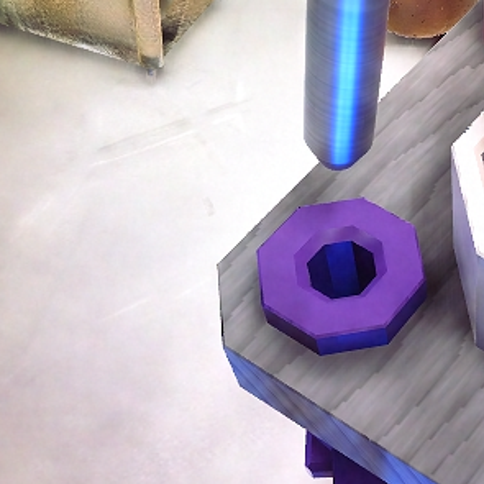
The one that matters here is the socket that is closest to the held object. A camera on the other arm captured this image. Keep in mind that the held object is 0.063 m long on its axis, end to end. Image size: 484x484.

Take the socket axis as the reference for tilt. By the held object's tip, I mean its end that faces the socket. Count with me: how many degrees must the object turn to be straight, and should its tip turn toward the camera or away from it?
3 degrees, toward the camera.
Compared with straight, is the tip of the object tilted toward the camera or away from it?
The tip is tilted 3° away from the camera.
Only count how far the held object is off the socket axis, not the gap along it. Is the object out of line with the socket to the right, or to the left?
right
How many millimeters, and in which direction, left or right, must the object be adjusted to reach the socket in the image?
1.7 mm, left
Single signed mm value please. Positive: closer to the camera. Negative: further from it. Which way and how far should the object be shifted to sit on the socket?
4.5
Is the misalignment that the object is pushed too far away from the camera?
Yes
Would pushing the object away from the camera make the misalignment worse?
Yes
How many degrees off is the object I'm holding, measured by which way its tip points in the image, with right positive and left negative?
-9°
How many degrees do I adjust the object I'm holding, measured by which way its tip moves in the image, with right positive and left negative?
9°
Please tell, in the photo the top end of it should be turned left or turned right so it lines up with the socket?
left
